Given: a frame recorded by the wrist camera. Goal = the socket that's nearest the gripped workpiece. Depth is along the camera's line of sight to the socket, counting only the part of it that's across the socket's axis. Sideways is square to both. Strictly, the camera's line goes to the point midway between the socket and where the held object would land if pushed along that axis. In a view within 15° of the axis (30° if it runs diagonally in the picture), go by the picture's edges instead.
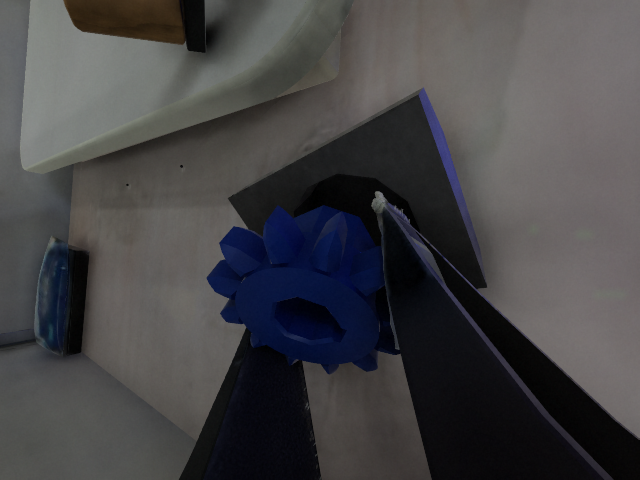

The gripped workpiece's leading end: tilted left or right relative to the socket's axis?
left

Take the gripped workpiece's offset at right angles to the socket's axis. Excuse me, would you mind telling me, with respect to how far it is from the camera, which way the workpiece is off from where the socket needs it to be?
Too near the camera

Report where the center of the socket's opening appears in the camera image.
(351, 236)

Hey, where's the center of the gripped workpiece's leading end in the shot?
(330, 244)

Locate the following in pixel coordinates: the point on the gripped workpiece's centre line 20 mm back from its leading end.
(314, 290)

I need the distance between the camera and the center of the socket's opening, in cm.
9.6 cm

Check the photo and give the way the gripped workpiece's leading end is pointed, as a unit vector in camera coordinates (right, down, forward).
[0.23, -0.59, 0.78]

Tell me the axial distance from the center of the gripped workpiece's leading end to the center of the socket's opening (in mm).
13 mm

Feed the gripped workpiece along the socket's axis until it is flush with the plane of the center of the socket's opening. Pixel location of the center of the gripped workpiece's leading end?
(342, 225)

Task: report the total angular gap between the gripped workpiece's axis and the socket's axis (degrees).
8°
